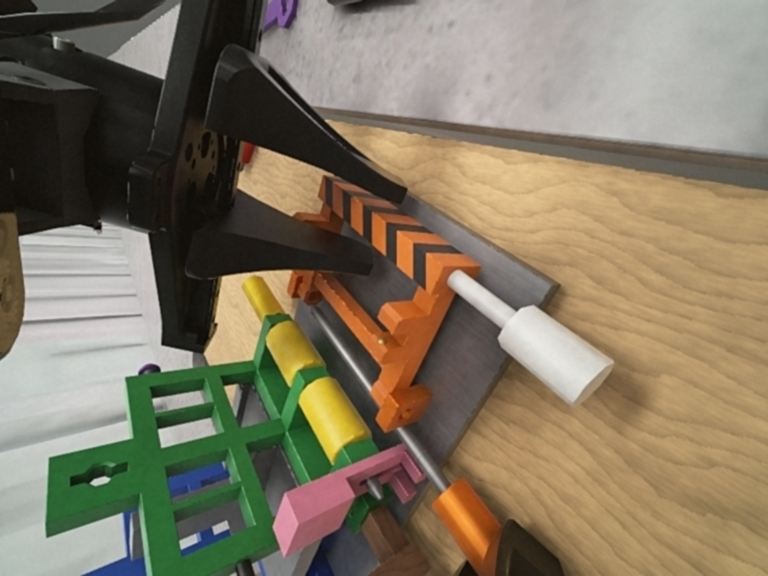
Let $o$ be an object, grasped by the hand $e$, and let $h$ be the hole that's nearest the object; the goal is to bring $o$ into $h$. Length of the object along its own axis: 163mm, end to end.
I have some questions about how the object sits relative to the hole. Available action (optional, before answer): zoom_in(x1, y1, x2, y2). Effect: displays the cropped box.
zoom_in(270, 260, 370, 360)
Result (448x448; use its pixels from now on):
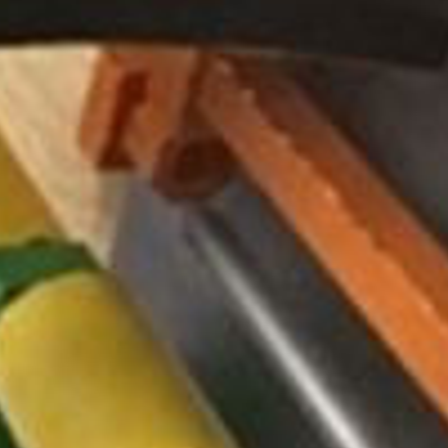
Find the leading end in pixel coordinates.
x=187, y=205
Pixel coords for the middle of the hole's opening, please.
x=200, y=164
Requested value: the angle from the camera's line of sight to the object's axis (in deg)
51
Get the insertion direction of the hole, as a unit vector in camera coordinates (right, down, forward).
[-0.55, -0.54, 0.63]
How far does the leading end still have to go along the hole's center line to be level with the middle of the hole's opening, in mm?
4.9 mm
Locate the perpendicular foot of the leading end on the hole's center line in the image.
x=216, y=186
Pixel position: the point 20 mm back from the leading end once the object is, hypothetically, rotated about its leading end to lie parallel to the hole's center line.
x=258, y=300
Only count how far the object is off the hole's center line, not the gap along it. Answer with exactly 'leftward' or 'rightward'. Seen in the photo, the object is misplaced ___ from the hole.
leftward
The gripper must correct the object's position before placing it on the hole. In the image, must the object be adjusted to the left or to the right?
To the right
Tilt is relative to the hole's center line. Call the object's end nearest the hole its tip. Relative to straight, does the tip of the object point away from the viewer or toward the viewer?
toward
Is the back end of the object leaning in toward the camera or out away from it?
away
